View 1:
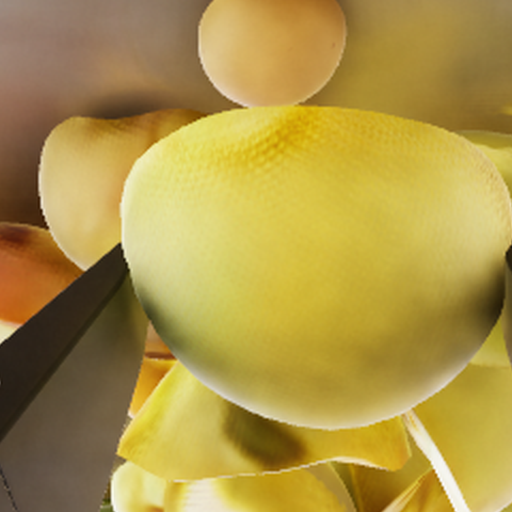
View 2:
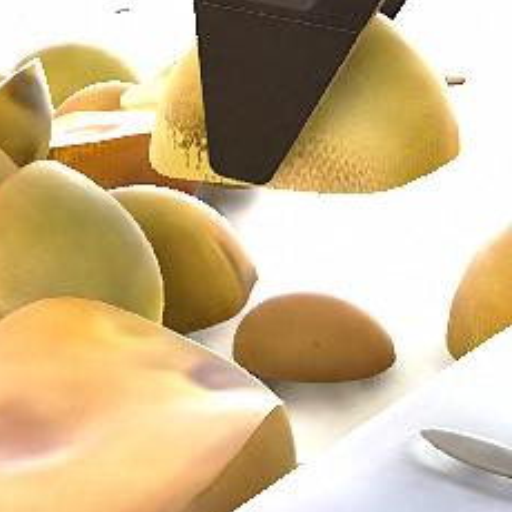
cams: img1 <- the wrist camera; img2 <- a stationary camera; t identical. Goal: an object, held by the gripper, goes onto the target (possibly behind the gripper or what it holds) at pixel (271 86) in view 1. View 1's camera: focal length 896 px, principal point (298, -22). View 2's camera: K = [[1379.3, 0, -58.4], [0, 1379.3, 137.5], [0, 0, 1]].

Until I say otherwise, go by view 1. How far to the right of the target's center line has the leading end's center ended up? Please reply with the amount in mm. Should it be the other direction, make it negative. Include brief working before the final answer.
Leading end at (314, 221), target at (271, 86)
Gap along the axis ≈ 32.0 mm
Pushed straight on, it lands at (311, 76)
Its miss has a component of 40.0 px right
Scale that way ≈ 5.13 px/mm
Offset = 40.0 / 5.13 = 7.8 mm
So: 7.8

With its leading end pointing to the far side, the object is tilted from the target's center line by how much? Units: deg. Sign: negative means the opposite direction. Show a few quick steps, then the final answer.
If it were straight, the object would be seen about 58° from end-on
It's seen about 53° from end-on
Its back end leans 58 - 53 = 5° to the near side, so its leading end points to the far side
So: 5

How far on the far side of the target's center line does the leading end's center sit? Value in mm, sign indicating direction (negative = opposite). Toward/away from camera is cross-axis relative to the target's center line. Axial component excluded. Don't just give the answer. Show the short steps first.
View 1: leading end at (314, 221), target at (271, 86)
View 2: leading end at (298, 155), target at (306, 294)
Let g be the gap along the axis, d the offset away from view 1's camera, and s the offset to the right in view 1
s ≈ 7.8 mm
In view 1 it looks 22.3 mm out along the axis: 0.76 g + 0.65 d - 0.02 s = 22.3
In view 2 it looks 0.4 mm across the axis (right is positive): -0.95 d - 0.31 s = 0.4
Solving: g = 32.1 mm, d = -3.0 mm
So: -3.0
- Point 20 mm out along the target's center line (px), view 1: (269, 171)
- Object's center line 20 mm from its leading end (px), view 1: (315, 331)
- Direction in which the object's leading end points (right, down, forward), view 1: [0.01, -0.61, 0.79]
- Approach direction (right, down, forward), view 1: [-0.01, -0.68, 0.73]
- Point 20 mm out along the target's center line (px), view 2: (300, 202)
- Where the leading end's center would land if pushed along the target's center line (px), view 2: (309, 307)
